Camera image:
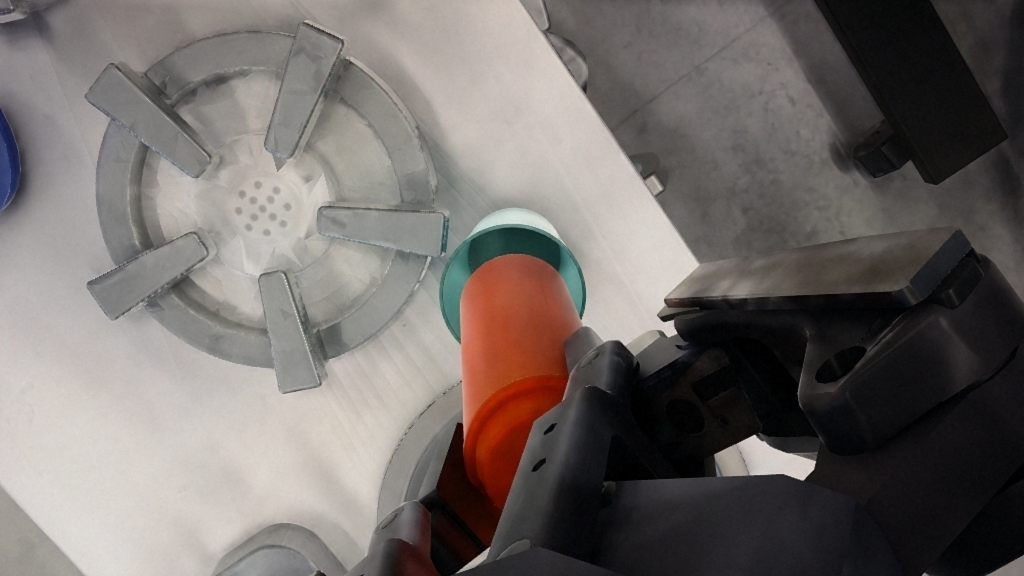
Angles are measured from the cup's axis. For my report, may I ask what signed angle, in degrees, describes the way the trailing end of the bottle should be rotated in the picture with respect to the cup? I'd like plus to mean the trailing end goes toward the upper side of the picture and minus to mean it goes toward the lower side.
+6.9°

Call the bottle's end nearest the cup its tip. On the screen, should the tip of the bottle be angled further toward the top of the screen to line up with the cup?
No

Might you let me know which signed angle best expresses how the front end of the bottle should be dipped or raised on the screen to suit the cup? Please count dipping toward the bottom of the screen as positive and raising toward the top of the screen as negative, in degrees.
+6.9°

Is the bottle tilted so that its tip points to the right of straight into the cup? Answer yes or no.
no

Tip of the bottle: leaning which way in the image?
Left

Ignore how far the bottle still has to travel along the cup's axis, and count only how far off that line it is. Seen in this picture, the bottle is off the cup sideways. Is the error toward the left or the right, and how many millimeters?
Toward the right, 0.8 mm

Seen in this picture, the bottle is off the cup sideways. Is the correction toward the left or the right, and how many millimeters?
Toward the left, 0.8 mm

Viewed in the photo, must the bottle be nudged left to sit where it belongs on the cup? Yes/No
Yes
